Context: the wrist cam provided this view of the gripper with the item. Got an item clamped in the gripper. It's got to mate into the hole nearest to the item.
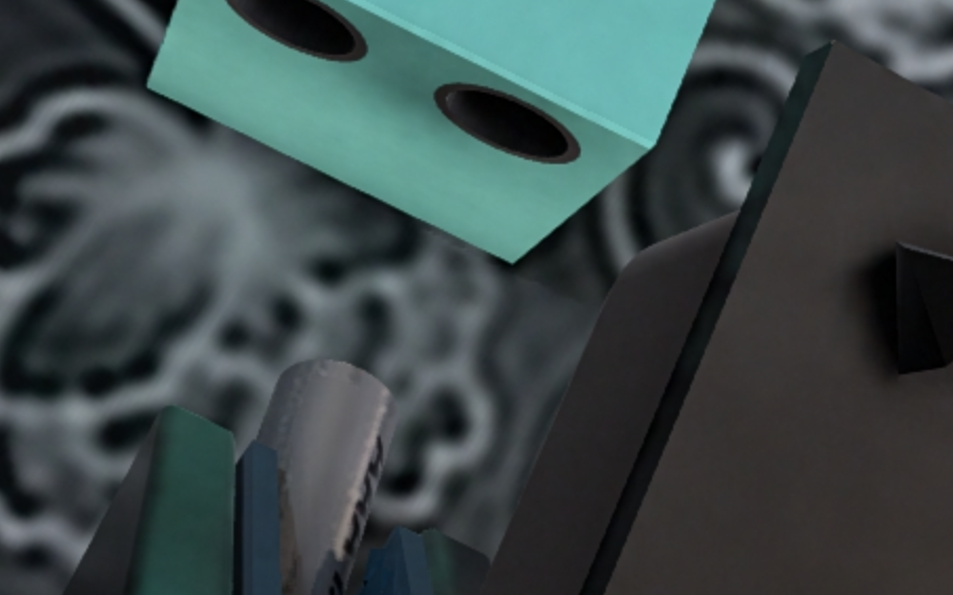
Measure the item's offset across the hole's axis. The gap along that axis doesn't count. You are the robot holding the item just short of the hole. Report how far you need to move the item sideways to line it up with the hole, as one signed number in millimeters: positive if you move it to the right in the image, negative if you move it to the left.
+3.7 mm
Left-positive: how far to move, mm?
-3.7 mm
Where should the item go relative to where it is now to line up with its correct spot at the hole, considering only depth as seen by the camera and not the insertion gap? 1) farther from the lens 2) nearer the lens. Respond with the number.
1
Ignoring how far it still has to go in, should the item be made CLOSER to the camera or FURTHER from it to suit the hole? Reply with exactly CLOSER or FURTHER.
FURTHER
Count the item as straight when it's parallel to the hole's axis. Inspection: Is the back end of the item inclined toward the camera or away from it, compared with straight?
The back end is inclined 26° toward the camera.
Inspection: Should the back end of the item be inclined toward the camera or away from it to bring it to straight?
The back end should be inclined 26° away from the camera.
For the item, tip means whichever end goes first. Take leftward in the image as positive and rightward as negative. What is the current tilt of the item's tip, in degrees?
5°
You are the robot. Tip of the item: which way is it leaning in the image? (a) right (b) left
b
